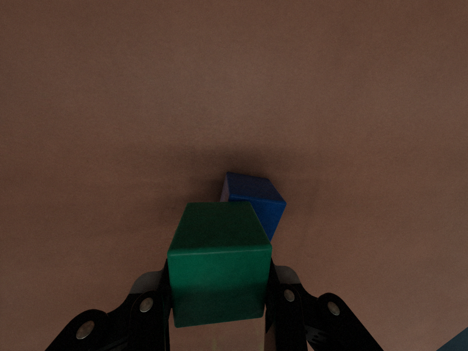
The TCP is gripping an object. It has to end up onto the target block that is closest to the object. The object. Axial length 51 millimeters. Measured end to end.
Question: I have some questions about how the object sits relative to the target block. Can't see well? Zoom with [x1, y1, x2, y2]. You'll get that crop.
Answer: [90, 130, 300, 340]
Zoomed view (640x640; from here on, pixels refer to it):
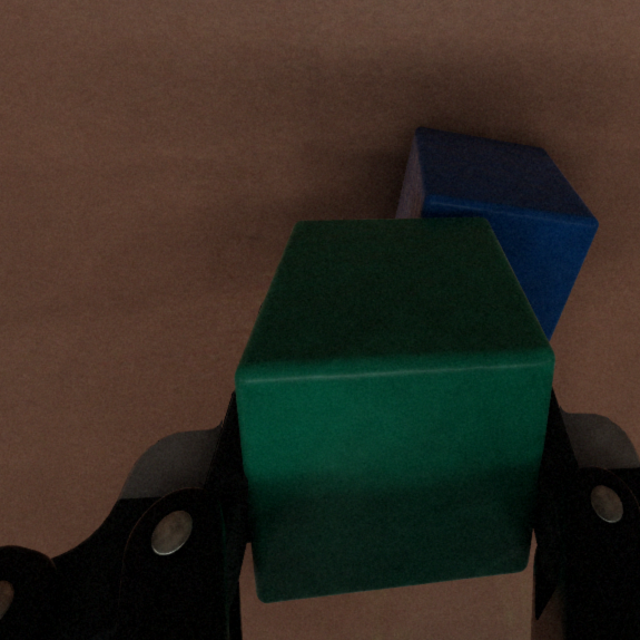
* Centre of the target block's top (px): [494, 282]
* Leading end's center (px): [392, 299]
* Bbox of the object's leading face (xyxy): [294, 214, 487, 379]
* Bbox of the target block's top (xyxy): [392, 197, 603, 351]
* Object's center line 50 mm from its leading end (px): [399, 485]
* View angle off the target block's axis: 43.1°
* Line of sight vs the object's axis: 35.6°
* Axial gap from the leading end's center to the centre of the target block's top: 4.2 mm
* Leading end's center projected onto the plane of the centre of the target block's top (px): [392, 288]
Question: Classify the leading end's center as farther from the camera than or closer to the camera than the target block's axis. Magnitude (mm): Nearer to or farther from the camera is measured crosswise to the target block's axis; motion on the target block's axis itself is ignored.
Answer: Closer, 4.2 mm
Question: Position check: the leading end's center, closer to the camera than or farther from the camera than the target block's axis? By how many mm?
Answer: Closer, 4.2 mm
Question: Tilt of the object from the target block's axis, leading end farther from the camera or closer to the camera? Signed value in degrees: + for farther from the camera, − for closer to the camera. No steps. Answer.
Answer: 7.2
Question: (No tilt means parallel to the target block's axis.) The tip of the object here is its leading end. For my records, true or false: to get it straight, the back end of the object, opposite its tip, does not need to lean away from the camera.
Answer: False
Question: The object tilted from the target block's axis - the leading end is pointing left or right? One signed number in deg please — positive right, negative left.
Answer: -2.3
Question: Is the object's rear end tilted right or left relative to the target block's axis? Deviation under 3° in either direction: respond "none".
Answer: none
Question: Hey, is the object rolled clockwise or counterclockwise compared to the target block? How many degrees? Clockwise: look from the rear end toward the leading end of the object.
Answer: Counterclockwise, 9.9°
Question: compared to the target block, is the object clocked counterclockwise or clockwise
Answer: counterclockwise
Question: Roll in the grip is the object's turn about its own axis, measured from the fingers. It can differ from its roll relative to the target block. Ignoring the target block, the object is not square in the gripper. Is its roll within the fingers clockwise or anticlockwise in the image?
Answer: Anticlockwise
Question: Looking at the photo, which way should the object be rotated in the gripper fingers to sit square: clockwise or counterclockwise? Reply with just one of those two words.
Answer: clockwise
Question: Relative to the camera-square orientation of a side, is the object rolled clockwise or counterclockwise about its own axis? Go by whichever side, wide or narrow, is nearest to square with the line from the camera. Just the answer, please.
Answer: Clockwise
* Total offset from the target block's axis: 28.9 mm
